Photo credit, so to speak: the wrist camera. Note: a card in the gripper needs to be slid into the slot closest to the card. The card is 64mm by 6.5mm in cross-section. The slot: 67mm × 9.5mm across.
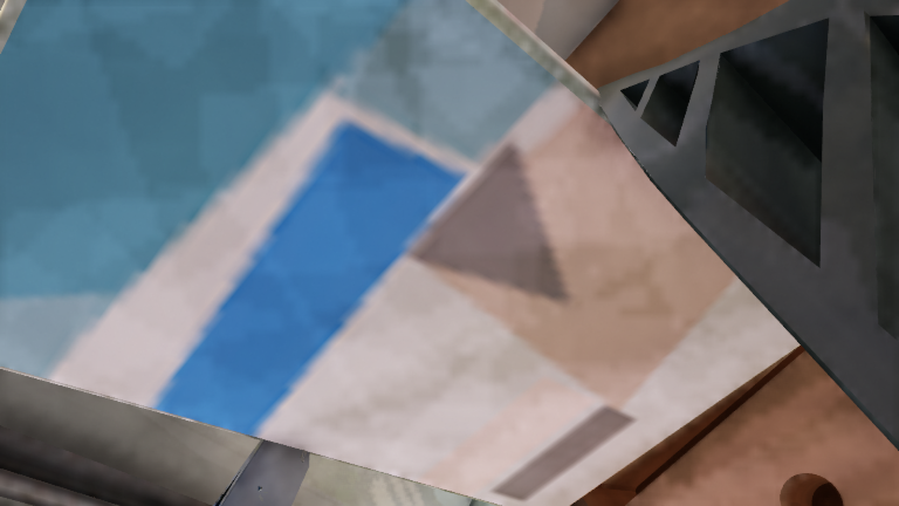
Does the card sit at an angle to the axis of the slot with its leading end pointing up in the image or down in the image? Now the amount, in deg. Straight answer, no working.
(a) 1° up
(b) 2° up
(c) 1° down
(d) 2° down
d

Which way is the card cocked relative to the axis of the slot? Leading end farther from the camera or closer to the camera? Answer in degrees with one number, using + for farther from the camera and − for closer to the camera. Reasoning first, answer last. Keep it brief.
Leading end at [672, 416]
50 mm back along its center line: [468, 315]
If it were straight, that would be at [532, 363]
The difference has a component of 84.5 px farther from the camera
At about 6.58 px/mm, that's 84.5 / 6.58 = 12.8 mm
Its tail end leans asin(12.8 / 50) = 15° that way, so its leading end points closer to the camera
=> -15

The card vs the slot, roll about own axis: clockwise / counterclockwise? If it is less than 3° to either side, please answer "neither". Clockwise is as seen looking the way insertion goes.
clockwise

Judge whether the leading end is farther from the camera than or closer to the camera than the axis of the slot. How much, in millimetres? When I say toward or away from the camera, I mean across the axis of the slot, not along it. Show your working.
Leading end at [672, 416], slot at [711, 396]
Gap along the axis ≈ 14.2 mm
Pushed straight in, it lands at [697, 425]
Its miss has a component of 1.8 px farther from the camera
Scale that way ≈ 5.47 px/mm
Offset = 1.8 / 5.47 = 0.3 mm
=> 0.3 mm farther

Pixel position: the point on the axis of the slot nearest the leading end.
[688, 384]
